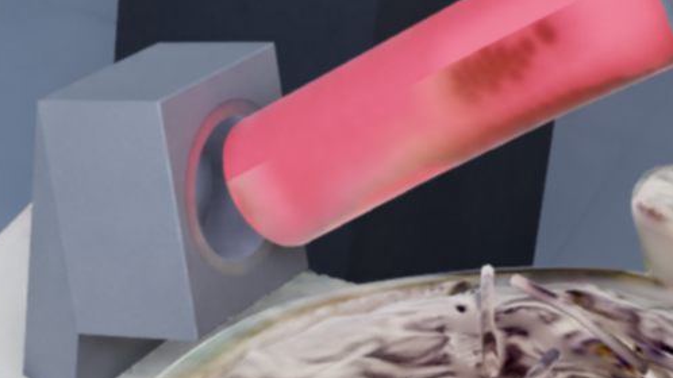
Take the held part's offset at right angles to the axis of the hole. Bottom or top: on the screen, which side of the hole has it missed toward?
top

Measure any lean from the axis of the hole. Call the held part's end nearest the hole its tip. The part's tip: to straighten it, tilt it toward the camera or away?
Toward, by 10°.

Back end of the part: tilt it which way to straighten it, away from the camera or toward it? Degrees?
Away from the camera, 10°

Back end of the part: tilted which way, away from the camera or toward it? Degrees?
Toward the camera, 10°

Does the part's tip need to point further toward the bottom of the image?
No

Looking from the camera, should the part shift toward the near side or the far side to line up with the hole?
Near side

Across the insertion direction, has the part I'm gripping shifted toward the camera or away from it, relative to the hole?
It has shifted away from the camera.
